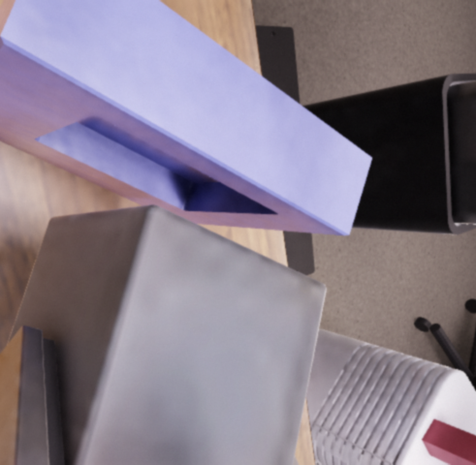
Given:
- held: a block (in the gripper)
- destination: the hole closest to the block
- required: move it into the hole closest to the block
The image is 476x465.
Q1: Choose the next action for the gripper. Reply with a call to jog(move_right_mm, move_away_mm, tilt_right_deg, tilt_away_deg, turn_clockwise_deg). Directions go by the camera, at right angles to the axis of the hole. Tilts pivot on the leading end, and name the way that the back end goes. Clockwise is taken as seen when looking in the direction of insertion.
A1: jog(-15.2, 11.2, -4, 5, -4)
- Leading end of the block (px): (186, 249)
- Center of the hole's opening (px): (151, 175)
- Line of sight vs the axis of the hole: 77°
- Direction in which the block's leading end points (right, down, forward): [0.25, -0.94, 0.23]
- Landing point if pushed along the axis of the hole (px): (208, 185)
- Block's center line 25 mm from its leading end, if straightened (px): (152, 345)
